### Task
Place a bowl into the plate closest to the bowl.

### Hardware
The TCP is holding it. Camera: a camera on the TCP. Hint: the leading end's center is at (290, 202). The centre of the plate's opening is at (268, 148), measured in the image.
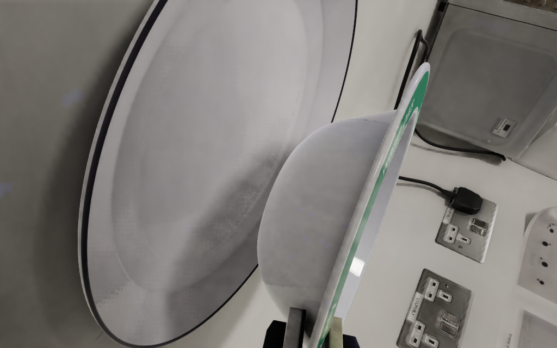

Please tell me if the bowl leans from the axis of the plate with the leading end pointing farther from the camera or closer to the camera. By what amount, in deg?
farther, 1°
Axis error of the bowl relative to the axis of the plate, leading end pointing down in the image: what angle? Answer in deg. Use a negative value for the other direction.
4
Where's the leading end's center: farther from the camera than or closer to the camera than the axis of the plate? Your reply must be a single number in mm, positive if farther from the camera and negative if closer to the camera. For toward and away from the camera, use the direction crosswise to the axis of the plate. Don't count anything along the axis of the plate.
30.9
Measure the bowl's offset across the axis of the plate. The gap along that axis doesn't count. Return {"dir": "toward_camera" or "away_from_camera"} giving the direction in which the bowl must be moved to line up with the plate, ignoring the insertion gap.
{"dir": "toward_camera"}
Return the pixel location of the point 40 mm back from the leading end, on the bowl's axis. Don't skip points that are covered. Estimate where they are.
(361, 230)
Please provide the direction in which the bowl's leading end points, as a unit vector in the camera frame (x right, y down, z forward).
[-0.89, -0.32, 0.33]
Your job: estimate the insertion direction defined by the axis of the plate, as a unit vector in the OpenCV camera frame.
[-0.86, -0.40, 0.31]
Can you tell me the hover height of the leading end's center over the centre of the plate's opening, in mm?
12.1 mm
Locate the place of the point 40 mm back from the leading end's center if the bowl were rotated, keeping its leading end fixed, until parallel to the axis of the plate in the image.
(359, 235)
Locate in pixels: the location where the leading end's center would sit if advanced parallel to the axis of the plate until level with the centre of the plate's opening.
(270, 193)
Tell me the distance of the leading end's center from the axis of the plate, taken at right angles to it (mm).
36.7 mm
